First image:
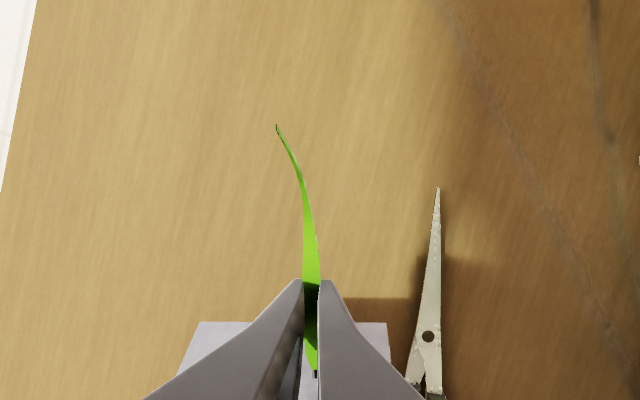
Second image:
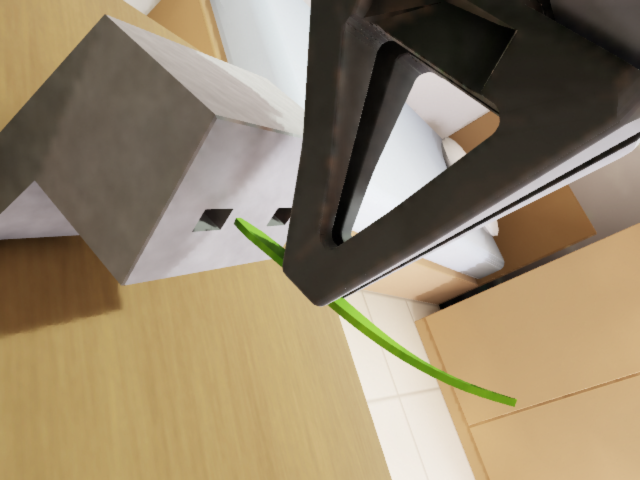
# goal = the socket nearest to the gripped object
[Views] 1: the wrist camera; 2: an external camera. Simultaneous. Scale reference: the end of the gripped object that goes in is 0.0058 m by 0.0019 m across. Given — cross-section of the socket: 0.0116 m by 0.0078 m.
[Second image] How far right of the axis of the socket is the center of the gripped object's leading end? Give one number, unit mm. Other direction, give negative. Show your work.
Leading end at (237, 220), socket at (213, 220)
Gap along the axis ≈ 3.7 mm
Pushed straight in, it lands at (228, 212)
Its miss has a component of 16.4 px right
Scale that way ≈ 3.61 px/mm
Offset = 16.4 / 3.61 = 4.5 mm
Final answer: +4.5
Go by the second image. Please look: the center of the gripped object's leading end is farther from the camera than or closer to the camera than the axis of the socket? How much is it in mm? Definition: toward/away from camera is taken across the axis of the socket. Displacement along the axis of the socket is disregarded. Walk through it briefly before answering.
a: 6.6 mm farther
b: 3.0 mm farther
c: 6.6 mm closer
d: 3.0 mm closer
The second image: leading end at (237, 220), socket at (213, 220)
The first image: leading end at (314, 366), socket at (330, 368)
Let g be the gap along the axis, d the offset away from the second image's camera, and s the offset to the right in the second image
s ≈ 4.5 mm
In the second image it looks 4.6 mm out along the axis: 0.87 g + 0.49 d - 0.01 s = 4.6
In the first image it looks -4.9 mm across the axis (right is positive): -0.85 d - 0.53 s = -4.9
Solving: g = 3.7 mm, d = 3.0 mm
Final answer: b
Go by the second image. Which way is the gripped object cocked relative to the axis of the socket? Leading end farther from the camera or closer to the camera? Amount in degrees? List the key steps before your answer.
If it were straight, the gripped object would be seen about 63° from end-on
It's seen about 59° from end-on
Its rear end leans 63 - 59 = 4° closer to the camera, so its leading end points farther from the camera
Final answer: 4° farther
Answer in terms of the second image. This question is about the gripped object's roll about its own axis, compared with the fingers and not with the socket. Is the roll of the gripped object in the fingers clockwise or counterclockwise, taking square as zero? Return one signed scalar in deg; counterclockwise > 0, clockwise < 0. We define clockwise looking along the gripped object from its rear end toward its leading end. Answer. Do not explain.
+2
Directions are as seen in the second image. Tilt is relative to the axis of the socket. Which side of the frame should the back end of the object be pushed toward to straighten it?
Left
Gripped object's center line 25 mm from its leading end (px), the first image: (311, 312)
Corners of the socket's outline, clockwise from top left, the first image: (313, 358), (348, 359), (348, 379), (311, 378)
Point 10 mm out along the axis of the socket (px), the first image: (329, 345)
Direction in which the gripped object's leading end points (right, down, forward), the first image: [0.03, 0.83, 0.55]
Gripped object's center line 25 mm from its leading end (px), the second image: (302, 272)
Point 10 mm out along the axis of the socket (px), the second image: (236, 243)
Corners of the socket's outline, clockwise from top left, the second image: (205, 209), (233, 208), (220, 229), (191, 231)
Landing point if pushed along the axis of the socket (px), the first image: (315, 375)
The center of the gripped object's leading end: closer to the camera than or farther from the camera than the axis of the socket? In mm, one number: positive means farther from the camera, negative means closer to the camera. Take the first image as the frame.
-2.1
